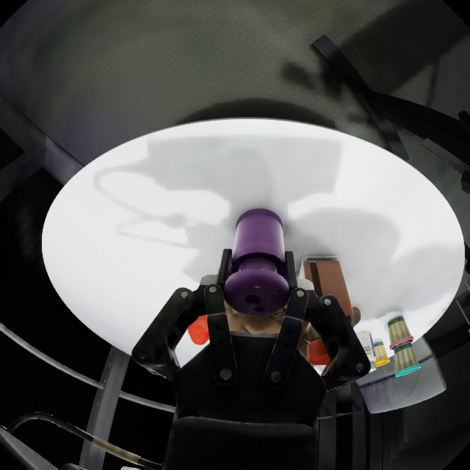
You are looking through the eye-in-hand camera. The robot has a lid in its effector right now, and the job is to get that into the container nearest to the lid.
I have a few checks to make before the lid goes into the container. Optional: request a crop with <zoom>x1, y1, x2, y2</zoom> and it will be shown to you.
<zoom>210, 210, 320, 320</zoom>
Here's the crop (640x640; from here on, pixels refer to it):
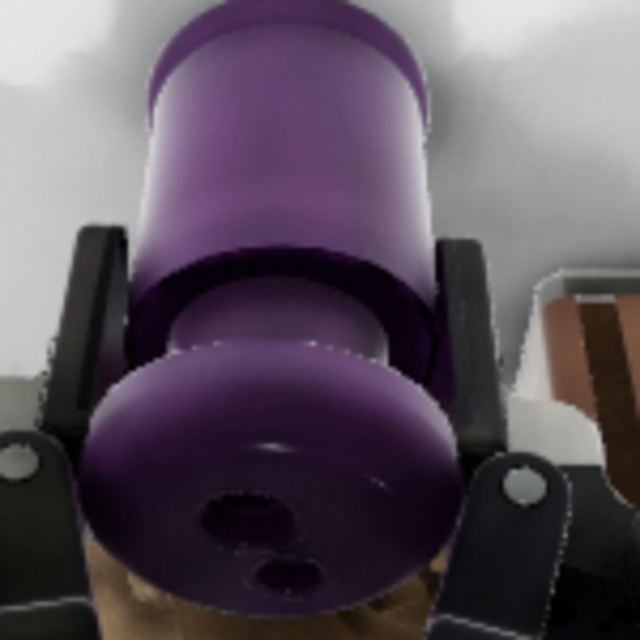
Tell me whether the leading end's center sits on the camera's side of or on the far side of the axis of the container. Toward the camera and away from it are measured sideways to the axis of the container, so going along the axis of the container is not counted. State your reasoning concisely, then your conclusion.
Leading end at (278, 353), container at (281, 356)
Gap along the axis ≈ 1.1 mm
Pushed straight in, it lands at (278, 346)
Its miss has a component of 9.2 px towards the camera
Scale that way ≈ 4.76 px/mm
Offset = 9.2 / 4.76 = 1.9 mm
Final answer: camera's side
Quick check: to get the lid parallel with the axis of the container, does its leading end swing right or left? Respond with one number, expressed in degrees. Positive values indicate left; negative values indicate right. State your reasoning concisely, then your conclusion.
Leading end at (278, 353)
30 mm back along its center line: (265, 545)
If it were straight, that would be at (270, 549)
The difference has a component of 5.3 px left
At about 8.58 px/mm, that's 5.3 / 8.58 = 0.6 mm
Its back end leans asin(0.6 / 30) = 1° that way, so its leading end points right
Final answer: 1
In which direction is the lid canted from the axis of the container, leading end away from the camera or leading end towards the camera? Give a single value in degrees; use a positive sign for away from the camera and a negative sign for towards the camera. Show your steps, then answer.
If it were straight, the lid would be seen about 51° from end-on
It's seen about 49° from end-on
Its back end leans 51 - 49 = 2° towards the camera, so its leading end points away from the camera
Final answer: 2
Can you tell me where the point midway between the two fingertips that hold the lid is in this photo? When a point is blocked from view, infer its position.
(280, 265)
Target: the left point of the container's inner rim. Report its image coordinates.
(134, 351)
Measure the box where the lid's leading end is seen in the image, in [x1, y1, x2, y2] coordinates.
[168, 276, 387, 421]
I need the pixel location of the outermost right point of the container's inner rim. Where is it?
(429, 358)
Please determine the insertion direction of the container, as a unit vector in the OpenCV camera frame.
[0.10, -0.66, 0.75]
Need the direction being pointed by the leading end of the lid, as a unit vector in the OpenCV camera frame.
[0.12, -0.63, 0.77]
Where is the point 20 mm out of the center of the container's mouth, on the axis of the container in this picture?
(277, 480)
